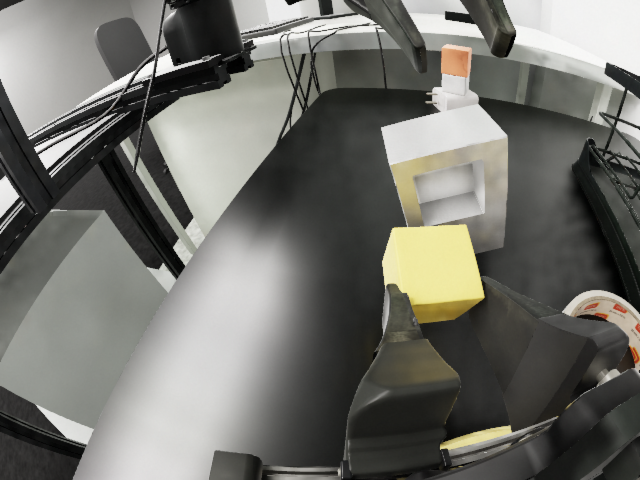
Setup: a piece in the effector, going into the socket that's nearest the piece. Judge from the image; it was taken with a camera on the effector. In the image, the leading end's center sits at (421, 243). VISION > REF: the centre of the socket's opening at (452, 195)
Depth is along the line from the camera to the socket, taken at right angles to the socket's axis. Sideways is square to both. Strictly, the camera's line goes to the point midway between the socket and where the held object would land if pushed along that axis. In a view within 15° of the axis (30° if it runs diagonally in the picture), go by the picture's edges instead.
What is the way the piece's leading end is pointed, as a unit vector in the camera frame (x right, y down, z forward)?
[-0.03, -0.88, 0.48]
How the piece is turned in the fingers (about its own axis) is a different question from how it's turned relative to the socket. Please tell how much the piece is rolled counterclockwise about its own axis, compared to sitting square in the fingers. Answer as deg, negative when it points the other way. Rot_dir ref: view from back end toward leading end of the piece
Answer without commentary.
1
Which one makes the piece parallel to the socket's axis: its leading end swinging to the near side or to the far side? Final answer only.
far side
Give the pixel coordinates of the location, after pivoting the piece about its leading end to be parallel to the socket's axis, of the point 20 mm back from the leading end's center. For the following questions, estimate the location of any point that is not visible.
(428, 278)
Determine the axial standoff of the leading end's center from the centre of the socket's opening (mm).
26
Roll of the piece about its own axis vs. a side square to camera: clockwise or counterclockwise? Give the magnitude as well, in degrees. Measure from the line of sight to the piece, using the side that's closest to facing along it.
20° clockwise
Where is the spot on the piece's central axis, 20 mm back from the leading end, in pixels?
(429, 283)
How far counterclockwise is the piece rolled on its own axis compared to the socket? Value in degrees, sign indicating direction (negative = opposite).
-20
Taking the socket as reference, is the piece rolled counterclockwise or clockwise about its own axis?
clockwise
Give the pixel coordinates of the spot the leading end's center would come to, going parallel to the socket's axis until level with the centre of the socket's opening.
(413, 208)
